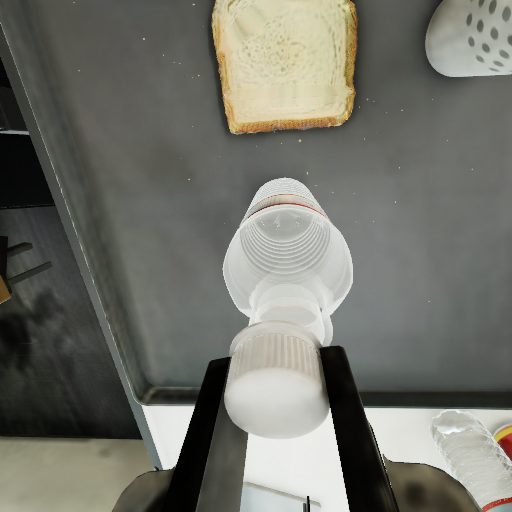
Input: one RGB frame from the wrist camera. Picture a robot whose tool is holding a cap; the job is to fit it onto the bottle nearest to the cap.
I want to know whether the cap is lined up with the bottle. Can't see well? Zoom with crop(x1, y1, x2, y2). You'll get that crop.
crop(200, 270, 380, 450)
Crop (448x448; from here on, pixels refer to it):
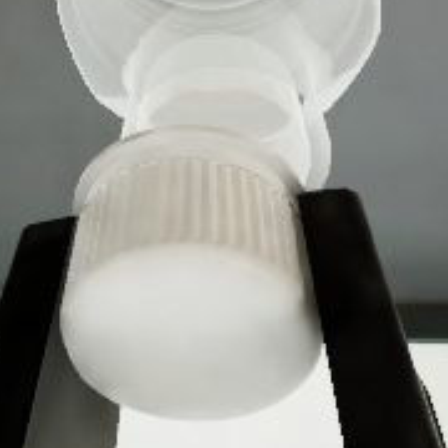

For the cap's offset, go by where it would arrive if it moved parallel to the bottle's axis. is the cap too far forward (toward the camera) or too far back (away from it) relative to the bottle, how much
too far back, 2 mm

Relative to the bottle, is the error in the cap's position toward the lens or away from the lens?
Away from the lens

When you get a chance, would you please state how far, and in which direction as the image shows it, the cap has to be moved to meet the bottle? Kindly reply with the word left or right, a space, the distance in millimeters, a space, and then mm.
right 4 mm

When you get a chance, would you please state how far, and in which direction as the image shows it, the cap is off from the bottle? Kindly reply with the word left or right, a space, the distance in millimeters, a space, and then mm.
left 4 mm

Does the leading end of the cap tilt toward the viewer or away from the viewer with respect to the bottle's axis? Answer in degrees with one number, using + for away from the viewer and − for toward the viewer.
-3.8

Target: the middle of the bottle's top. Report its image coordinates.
[220, 162]

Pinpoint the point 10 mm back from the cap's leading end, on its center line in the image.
[189, 289]

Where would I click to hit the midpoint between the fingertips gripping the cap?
[200, 257]

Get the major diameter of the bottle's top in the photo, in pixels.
178

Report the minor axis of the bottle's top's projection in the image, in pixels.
143

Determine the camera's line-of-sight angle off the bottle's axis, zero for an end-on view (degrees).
38.7

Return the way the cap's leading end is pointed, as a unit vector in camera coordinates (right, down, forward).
[0.07, -0.44, 0.90]

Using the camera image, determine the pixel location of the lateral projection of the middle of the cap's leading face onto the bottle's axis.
[221, 202]

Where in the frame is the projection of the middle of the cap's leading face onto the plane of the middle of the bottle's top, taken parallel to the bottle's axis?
[191, 172]
